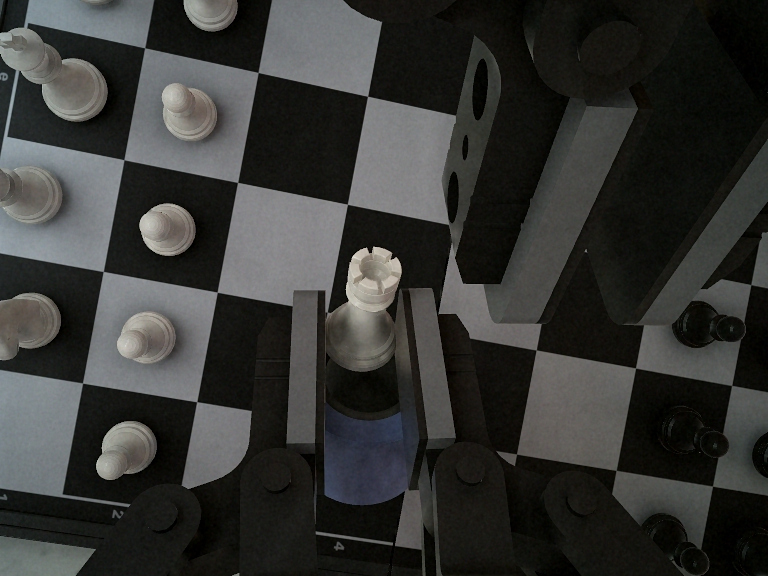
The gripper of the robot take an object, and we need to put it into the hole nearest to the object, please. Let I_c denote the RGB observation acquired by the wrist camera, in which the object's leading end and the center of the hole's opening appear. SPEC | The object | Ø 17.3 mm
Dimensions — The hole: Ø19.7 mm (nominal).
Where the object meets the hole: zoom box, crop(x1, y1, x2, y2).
crop(230, 270, 470, 510)
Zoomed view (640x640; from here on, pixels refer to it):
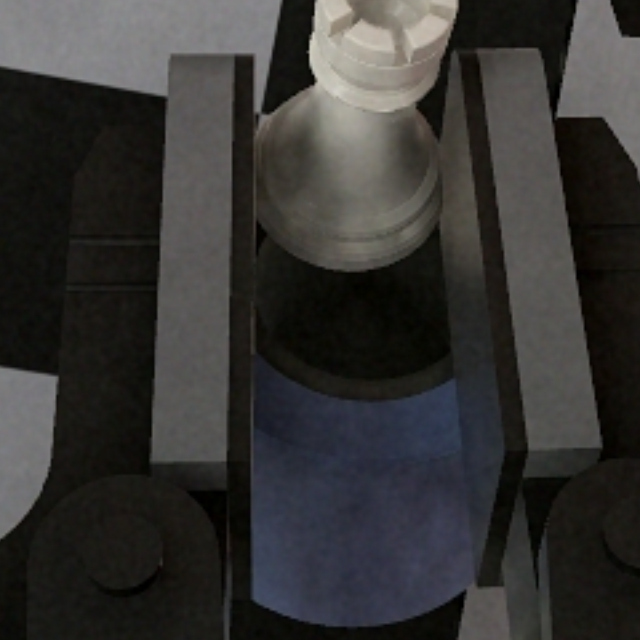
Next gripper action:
Swing the object's back end 4° to the left and 6° further from the camera, pivoting on its leading end. Move the object 2.7 mm to the right and 6.7 mm nearer to the camera. Then guide it straight in.
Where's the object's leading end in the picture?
(345, 186)
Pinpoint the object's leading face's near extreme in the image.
(335, 274)
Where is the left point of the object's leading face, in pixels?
(246, 173)
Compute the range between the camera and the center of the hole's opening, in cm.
16.3 cm
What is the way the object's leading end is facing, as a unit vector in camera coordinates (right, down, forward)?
[-0.14, 0.56, 0.82]
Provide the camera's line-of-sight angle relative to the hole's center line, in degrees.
34
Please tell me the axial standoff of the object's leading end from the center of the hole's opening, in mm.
4.4
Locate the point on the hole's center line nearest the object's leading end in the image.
(370, 252)
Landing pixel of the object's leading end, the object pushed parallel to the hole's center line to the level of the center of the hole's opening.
(342, 215)
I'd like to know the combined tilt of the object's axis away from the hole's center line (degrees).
8
